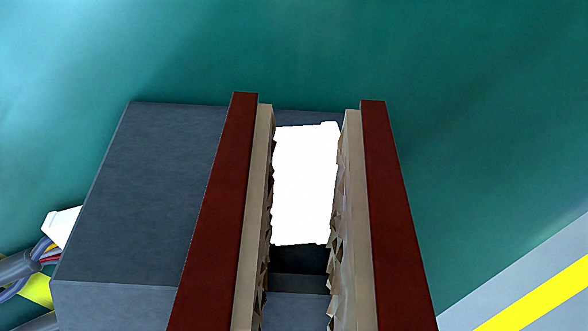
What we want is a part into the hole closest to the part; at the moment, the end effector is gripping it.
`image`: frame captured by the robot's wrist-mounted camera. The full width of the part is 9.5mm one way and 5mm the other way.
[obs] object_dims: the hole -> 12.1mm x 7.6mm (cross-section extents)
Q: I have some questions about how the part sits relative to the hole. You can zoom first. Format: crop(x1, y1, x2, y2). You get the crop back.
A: crop(160, 50, 390, 280)
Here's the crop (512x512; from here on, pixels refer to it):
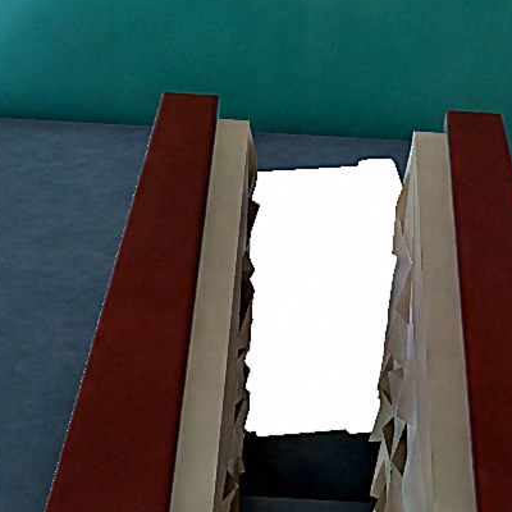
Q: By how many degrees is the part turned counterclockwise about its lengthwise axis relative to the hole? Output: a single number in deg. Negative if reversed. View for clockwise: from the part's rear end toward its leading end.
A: 11
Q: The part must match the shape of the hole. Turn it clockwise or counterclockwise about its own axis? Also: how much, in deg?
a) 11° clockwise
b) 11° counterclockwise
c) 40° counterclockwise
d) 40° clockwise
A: a
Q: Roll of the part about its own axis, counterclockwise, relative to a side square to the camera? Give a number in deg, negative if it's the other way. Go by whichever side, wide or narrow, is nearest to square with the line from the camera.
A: 13
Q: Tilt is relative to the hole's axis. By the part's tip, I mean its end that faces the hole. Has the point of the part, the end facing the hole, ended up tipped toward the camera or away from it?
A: Away from it
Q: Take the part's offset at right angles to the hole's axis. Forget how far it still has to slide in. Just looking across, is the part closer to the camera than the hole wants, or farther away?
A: farther away
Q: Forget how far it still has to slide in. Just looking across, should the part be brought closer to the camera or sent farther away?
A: closer
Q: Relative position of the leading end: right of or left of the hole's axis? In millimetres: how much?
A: 0 mm
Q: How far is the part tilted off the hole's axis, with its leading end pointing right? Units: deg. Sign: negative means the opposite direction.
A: -1
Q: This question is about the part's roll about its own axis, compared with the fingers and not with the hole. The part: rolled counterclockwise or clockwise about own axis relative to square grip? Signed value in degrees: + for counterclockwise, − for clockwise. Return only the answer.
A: 11
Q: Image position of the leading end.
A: (307, 412)
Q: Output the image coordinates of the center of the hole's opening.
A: (297, 458)
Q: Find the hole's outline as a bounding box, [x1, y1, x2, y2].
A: [204, 415, 387, 503]
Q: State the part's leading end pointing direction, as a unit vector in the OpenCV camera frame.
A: [-0.06, 0.76, 0.65]
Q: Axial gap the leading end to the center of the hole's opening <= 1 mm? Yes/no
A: Yes
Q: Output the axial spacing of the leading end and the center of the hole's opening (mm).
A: 0 mm
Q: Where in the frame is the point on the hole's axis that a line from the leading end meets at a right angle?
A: (297, 455)
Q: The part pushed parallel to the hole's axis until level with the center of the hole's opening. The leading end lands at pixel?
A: (306, 416)
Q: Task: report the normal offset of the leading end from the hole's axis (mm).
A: 4 mm
